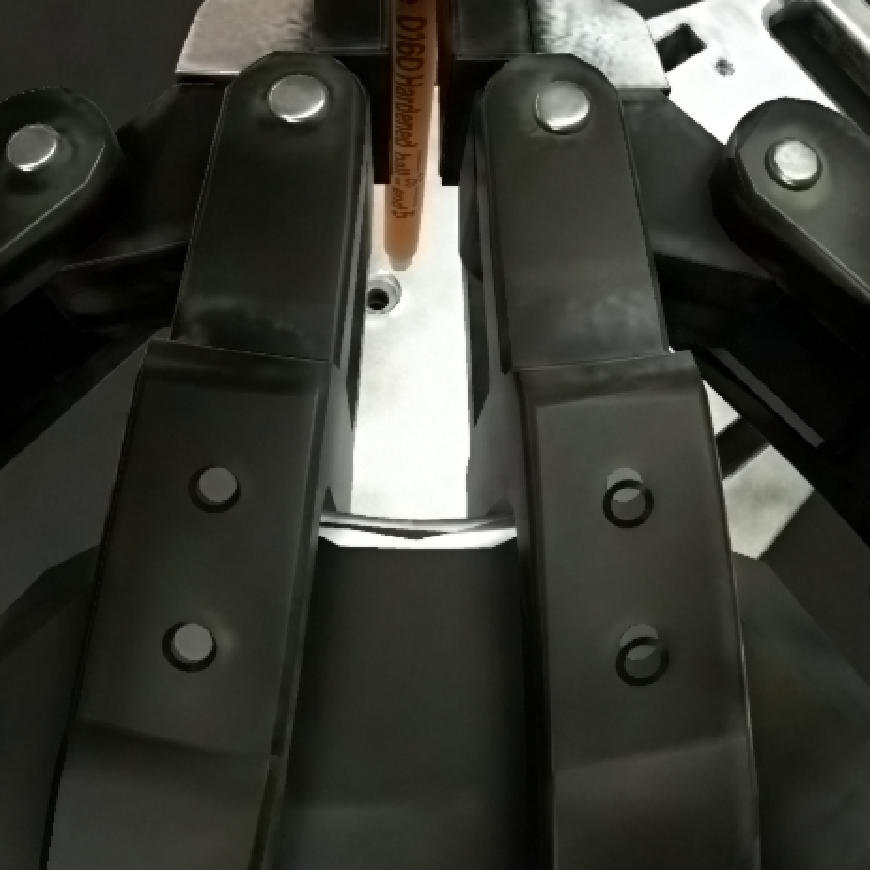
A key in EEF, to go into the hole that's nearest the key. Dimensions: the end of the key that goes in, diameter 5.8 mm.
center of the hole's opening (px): [377, 291]

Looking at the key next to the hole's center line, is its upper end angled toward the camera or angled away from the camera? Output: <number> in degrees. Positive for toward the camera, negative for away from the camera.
-1
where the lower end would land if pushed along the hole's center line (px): [394, 308]

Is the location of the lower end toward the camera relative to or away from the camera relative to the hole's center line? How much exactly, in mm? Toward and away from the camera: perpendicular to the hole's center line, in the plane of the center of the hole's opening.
toward, 4.5 mm

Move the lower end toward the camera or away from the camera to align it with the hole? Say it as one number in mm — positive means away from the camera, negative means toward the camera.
4.5
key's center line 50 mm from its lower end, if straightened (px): [409, 167]
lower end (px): [399, 263]
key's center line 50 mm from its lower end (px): [405, 164]
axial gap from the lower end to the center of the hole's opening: 35.2 mm

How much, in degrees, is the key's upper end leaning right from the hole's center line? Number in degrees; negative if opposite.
-1
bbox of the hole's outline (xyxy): [355, 272, 399, 312]
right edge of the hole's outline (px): [399, 293]
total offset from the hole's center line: 6.7 mm
